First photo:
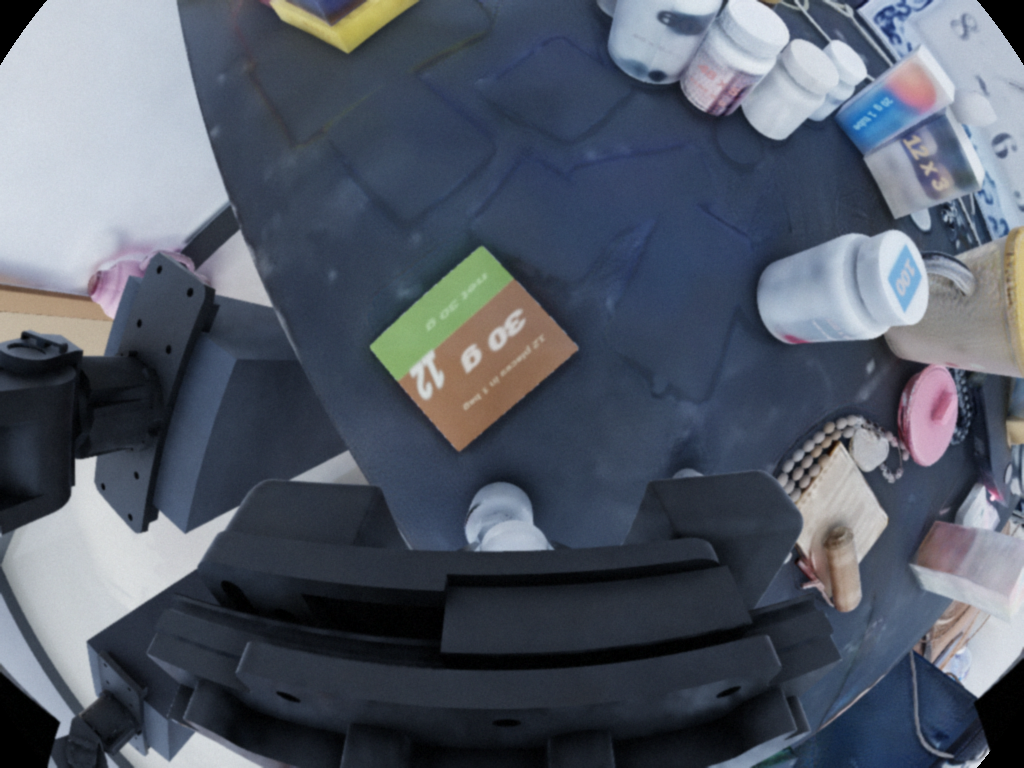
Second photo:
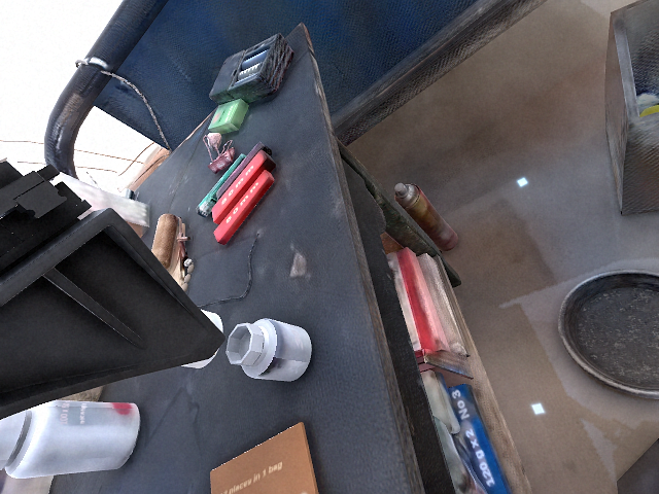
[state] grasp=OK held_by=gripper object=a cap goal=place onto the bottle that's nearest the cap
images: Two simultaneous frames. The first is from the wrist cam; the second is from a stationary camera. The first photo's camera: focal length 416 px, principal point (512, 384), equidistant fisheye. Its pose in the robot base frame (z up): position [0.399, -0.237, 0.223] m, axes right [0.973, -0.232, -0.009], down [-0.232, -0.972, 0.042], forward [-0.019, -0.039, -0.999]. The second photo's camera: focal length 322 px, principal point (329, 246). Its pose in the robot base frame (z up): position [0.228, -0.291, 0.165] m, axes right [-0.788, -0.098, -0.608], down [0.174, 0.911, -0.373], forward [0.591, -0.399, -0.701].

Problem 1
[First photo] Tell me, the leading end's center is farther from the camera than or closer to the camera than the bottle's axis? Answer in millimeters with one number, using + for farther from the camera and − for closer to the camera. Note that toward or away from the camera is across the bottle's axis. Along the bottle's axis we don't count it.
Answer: -3.0
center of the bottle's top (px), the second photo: (239, 343)
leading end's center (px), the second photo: (208, 340)
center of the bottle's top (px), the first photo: (497, 542)
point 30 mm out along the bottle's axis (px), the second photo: (186, 332)
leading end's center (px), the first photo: (514, 549)
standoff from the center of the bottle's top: 13.3 mm
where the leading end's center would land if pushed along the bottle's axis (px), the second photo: (229, 344)
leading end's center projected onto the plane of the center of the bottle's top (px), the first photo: (514, 536)
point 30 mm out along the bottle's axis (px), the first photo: (493, 575)
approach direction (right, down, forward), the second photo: [0.61, 0.37, 0.70]
